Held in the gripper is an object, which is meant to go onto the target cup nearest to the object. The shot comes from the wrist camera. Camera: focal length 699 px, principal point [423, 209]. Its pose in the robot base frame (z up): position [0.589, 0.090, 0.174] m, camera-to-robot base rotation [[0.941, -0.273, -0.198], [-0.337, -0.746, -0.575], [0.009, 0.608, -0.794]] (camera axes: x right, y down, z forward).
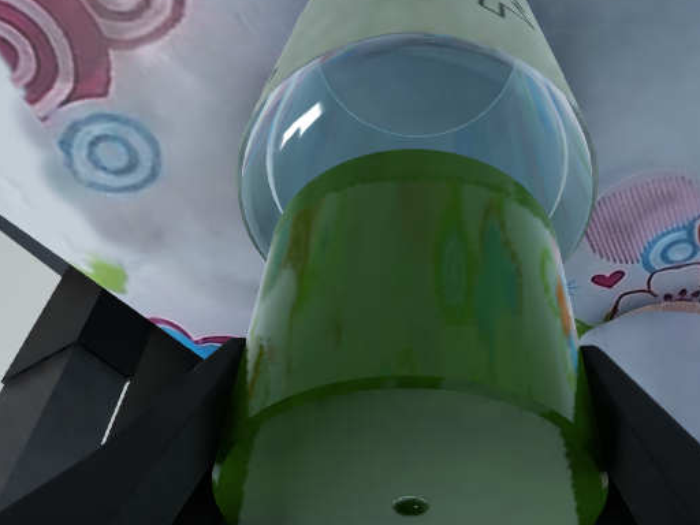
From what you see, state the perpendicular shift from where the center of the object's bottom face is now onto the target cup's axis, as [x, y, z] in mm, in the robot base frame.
[2.9, 6.4, 0.0]

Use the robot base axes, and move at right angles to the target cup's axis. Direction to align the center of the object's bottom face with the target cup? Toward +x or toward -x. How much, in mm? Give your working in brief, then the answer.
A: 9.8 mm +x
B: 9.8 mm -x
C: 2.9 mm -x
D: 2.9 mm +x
Move to the right ≈ 0.5 mm, along [0.94, -0.34, 0.00]
Move further from the camera ≈ -7.0 mm, along [-0.34, -0.94, 0.00]
x: 0.5 × 0.94 + -7.0 × -0.34 = 2.9 mm
Answer: D

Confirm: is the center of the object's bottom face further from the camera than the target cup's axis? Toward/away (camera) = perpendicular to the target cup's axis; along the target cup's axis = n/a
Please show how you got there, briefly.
Leading end at [414, 269], target cup at [417, 213]
Gap along the axis ≈ 7.6 mm
Pushed straight on, it lands at [415, 242]
Its miss has a component of 28.9 px further from the camera
Scale that way ≈ 4.15 px/mm
Offset = 28.9 / 4.15 = 7.0 mm
Answer: yes

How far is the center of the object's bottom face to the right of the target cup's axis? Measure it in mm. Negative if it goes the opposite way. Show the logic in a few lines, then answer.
Leading end at [414, 269], target cup at [417, 213]
Gap along the axis ≈ 7.6 mm
Pushed straight on, it lands at [415, 242]
Its miss has a component of 2.7 px to the left
Scale that way ≈ 5.34 px/mm
Offset = 2.7 / 5.34 = 0.5 mm
Answer: -0.5

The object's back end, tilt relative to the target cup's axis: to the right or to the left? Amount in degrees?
1° left
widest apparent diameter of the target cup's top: 345 px
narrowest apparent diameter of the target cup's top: 274 px
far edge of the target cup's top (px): [417, 331]
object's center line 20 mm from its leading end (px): [413, 355]
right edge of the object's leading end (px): [557, 270]
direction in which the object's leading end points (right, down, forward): [0.00, -0.62, 0.79]
